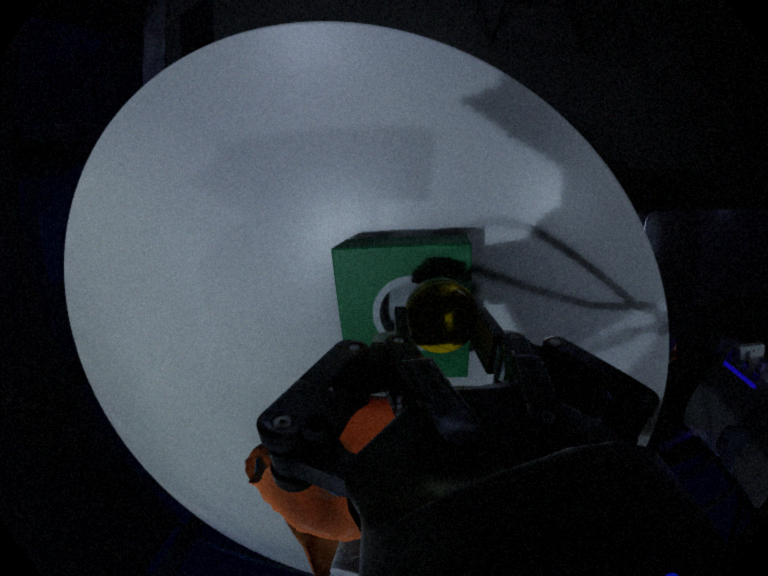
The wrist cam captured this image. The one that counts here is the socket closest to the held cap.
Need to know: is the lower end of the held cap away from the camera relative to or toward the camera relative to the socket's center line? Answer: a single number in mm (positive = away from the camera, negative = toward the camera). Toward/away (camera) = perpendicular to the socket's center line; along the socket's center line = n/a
-8

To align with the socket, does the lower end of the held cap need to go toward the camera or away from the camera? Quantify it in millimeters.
away, 8 mm
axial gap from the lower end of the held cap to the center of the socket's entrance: 8 mm
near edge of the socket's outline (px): (416, 283)

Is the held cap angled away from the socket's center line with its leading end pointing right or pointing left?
left

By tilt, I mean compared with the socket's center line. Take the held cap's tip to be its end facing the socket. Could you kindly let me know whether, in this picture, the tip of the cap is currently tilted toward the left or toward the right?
The tip is tilted toward the left.
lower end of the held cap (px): (439, 311)
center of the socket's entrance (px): (413, 315)

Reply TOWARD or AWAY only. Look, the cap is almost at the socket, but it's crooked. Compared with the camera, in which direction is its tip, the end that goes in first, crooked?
AWAY

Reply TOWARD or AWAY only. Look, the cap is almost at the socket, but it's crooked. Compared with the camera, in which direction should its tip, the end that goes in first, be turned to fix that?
TOWARD
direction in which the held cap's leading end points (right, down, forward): [0.03, -0.23, 0.97]
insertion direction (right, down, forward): [0.17, -0.32, 0.93]
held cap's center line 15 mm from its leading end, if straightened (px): (439, 322)
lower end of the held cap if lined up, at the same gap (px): (412, 320)
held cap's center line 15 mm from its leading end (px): (443, 320)
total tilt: 9.6 degrees
